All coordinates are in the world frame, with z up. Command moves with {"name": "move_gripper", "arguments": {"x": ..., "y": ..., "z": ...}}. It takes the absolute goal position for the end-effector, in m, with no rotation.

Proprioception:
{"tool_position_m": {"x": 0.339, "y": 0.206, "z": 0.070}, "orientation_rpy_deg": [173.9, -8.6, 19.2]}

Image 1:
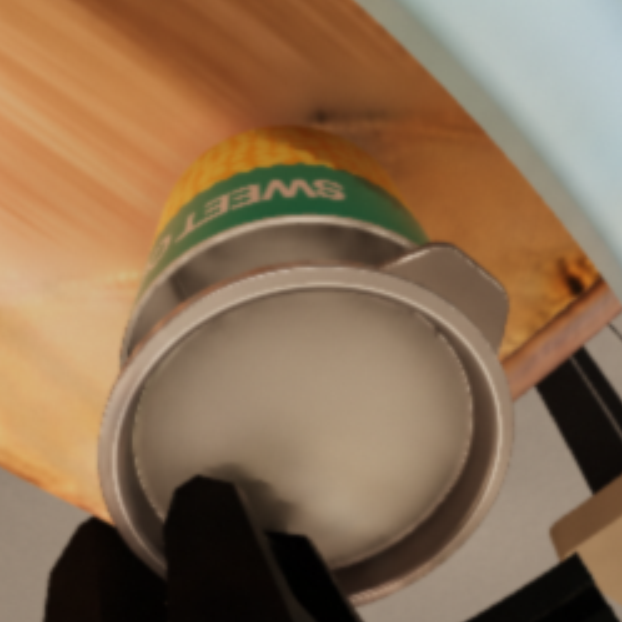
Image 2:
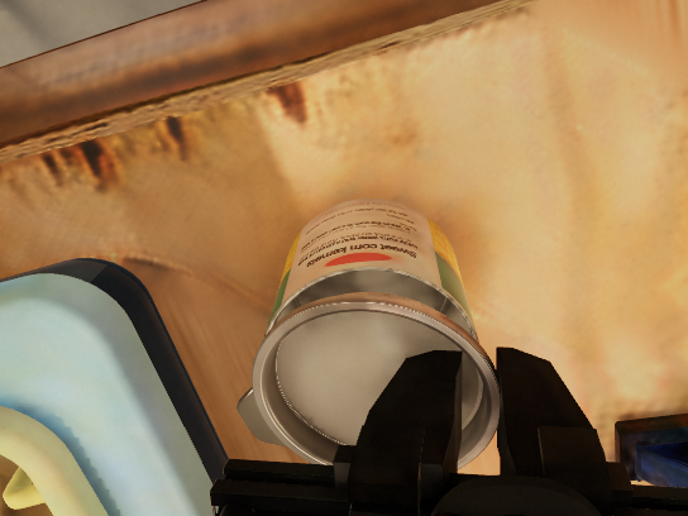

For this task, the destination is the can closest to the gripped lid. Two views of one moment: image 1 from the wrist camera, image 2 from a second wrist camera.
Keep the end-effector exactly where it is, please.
{"name": "move_gripper", "arguments": {"x": 0.339, "y": 0.206, "z": 0.070}}
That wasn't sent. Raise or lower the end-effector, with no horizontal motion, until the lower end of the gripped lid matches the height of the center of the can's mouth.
{"name": "move_gripper", "arguments": {"x": 0.339, "y": 0.206, "z": 0.060}}
